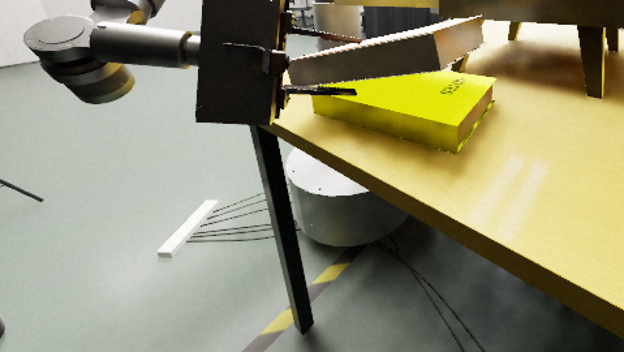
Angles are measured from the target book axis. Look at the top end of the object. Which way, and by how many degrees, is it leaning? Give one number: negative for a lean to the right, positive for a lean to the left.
+11°
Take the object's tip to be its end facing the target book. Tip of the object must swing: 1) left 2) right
1
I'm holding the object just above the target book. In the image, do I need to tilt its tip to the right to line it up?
No
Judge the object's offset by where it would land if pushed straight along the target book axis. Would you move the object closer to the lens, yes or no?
No
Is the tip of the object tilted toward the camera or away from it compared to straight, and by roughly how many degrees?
Toward the camera, 9°
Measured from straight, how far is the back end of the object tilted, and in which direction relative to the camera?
9°, away from the camera
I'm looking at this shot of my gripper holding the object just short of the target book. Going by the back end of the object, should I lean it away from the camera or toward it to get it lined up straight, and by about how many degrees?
Toward the camera, 9°
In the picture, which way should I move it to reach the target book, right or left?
right
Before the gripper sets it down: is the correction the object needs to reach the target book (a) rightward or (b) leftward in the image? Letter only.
a
